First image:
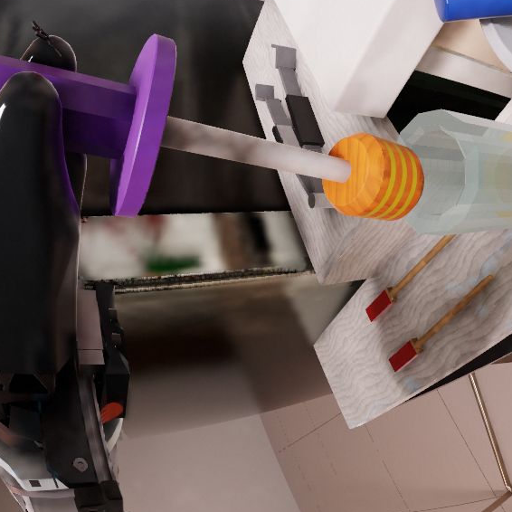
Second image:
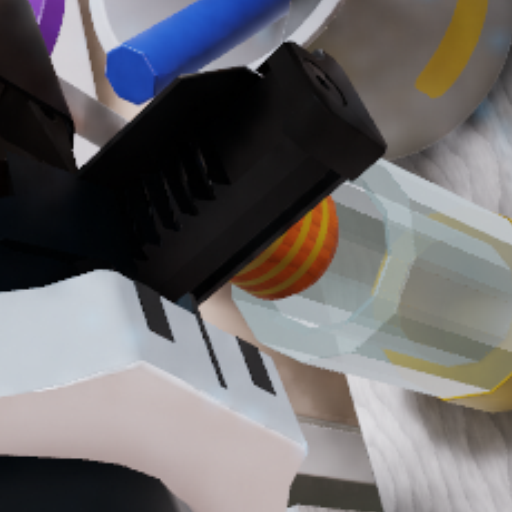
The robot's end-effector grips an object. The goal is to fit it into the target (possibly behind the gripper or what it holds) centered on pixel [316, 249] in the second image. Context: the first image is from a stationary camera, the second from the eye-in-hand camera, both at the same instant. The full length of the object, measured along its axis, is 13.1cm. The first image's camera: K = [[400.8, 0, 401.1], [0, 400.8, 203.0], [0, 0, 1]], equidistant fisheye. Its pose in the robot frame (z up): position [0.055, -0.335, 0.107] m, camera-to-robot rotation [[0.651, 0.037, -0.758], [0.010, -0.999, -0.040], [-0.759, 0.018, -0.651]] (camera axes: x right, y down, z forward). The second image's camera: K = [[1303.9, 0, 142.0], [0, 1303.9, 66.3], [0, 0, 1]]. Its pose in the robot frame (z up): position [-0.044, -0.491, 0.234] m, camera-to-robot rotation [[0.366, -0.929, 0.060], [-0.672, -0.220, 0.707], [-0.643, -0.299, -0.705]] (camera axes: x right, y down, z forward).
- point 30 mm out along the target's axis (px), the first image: [362, 169]
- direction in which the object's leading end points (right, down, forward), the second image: [0.68, 0.45, 0.58]
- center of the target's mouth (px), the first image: [429, 172]
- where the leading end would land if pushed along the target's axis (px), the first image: [428, 184]
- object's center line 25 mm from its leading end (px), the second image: [217, 197]
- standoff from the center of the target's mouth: 13.5 mm
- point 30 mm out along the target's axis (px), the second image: [232, 219]
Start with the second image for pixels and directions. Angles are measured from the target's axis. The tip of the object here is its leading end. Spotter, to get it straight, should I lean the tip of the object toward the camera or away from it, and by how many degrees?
Away from the camera, 8°
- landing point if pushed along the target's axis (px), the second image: [332, 259]
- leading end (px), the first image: [400, 184]
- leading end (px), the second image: [296, 246]
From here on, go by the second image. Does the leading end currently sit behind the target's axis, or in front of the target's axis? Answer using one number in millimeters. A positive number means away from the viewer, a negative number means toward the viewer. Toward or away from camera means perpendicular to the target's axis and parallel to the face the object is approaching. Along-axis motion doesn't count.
-4.5
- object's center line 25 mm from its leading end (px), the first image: [346, 171]
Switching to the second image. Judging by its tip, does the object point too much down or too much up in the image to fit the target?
down
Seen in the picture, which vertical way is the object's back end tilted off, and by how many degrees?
Up, 8°
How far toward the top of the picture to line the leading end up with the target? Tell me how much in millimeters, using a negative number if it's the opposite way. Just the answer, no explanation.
0.7
